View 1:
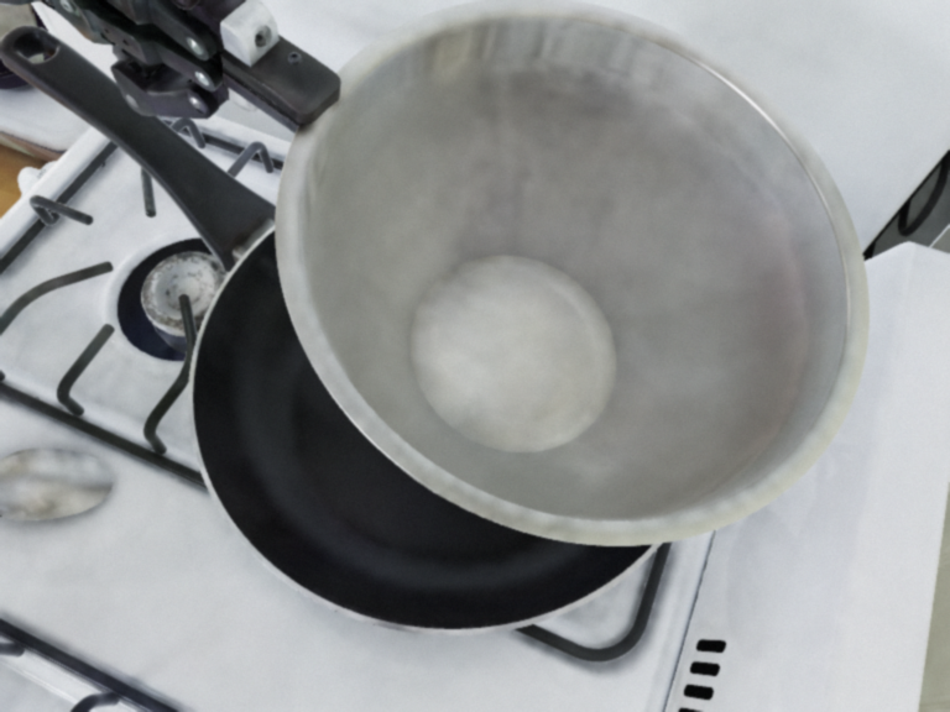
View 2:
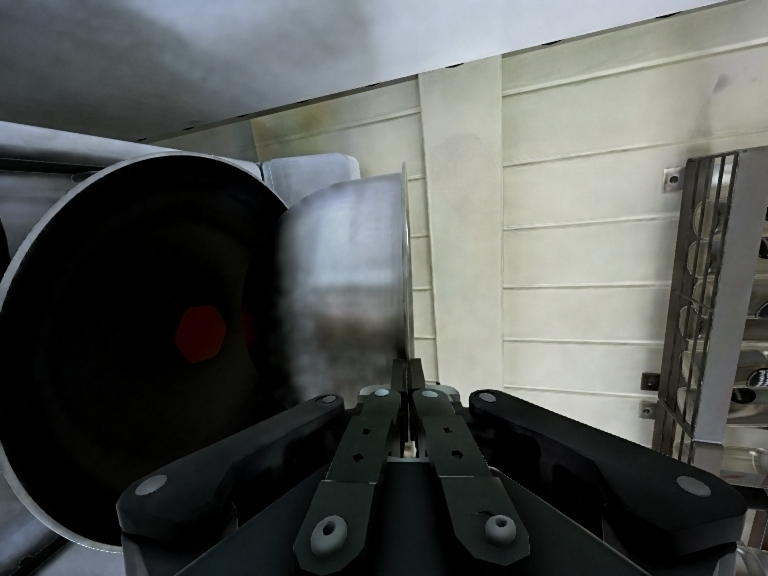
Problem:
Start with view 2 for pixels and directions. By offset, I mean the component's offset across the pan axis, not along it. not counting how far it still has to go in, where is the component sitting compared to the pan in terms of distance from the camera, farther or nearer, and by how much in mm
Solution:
farther, 21.7 mm
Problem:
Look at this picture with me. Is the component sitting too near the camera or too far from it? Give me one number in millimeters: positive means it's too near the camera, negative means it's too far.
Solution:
-21.7 mm
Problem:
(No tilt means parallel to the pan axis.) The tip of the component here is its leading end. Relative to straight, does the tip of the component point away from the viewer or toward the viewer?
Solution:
toward
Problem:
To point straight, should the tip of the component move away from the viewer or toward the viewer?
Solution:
away
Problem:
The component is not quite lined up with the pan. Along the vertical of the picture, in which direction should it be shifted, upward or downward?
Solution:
Downward
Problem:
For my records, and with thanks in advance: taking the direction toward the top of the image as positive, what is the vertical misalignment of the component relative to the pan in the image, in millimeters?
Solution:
+20.4 mm
